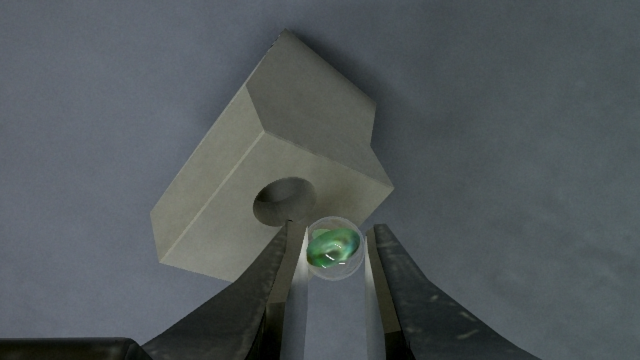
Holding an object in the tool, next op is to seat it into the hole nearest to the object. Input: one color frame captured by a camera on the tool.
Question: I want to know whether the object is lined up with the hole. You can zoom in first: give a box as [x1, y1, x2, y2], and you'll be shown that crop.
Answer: [220, 130, 420, 330]
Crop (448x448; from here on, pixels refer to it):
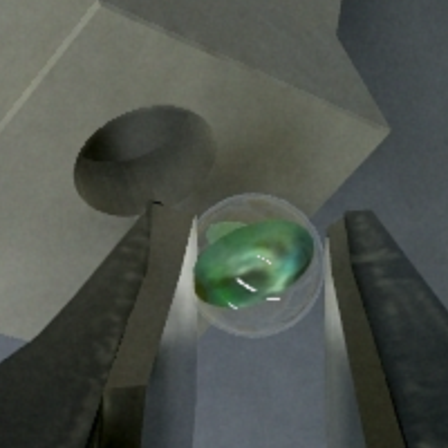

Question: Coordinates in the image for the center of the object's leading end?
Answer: [230, 213]

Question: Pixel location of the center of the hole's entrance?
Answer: [146, 162]

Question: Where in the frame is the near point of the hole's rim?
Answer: [124, 113]

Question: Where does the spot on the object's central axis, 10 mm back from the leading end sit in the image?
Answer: [263, 288]

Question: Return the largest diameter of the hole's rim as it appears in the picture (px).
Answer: 149

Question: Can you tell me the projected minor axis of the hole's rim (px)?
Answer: 103

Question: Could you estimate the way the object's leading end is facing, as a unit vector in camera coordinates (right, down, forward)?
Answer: [-0.32, -0.69, 0.66]

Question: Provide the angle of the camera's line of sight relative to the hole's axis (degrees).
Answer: 46

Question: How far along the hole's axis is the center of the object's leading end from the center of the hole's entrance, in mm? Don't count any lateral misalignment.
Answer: 4.6 mm

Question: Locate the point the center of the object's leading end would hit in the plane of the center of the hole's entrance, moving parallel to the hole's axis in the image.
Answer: [217, 182]

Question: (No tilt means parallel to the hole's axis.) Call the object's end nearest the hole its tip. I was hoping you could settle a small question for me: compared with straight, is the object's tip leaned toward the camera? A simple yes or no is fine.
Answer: Yes

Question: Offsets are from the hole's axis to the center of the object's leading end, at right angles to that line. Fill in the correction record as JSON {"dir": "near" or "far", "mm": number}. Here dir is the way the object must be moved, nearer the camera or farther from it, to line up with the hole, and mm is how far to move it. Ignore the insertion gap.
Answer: {"dir": "near", "mm": 6.8}

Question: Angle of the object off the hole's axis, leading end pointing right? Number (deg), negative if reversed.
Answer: 0

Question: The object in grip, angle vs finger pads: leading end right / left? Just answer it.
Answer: Left
